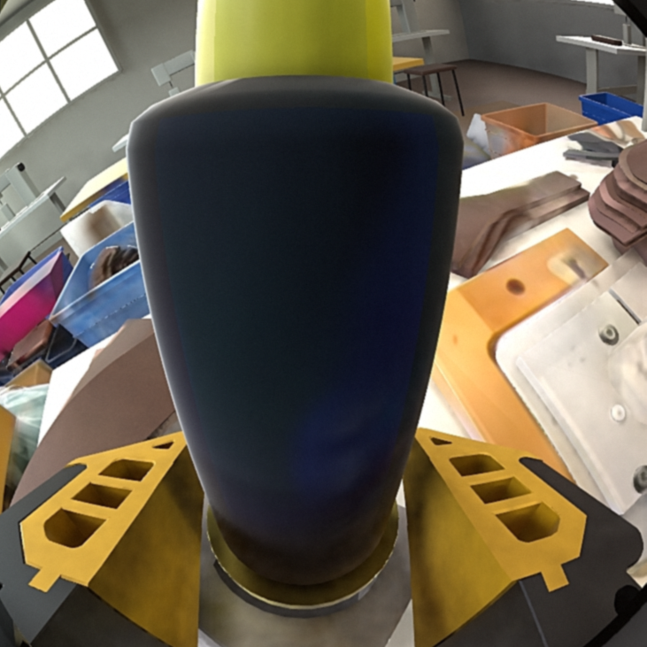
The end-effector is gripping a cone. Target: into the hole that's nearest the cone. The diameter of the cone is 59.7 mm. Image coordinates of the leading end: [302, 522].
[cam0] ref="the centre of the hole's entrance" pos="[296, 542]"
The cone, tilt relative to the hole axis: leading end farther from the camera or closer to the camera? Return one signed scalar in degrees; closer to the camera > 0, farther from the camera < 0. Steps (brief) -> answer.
If it were straight, the cone would be seen about 40° from end-on
It's seen about 20° from end-on
Its rear end leans 40 - 20 = 20° closer to the camera, so its leading end points farther from the camera
So: -20

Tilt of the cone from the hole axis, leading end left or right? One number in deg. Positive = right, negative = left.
5

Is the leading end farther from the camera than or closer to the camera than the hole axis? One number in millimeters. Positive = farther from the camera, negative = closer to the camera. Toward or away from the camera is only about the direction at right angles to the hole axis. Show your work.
Leading end at [302, 522], hole at [296, 542]
Gap along the axis ≈ 12.4 mm
Pushed straight in, it lands at [297, 542]
Its miss has a component of 0.0 px closer to the camera
Scale that way ≈ 2.17 px/mm
Offset = 0.0 / 2.17 = 0.0 mm
So: 0.0

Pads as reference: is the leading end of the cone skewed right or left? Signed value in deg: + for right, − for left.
-1
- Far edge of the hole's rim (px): [311, 487]
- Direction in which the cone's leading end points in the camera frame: [0.00, 0.81, 0.59]
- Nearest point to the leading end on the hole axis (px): [302, 522]
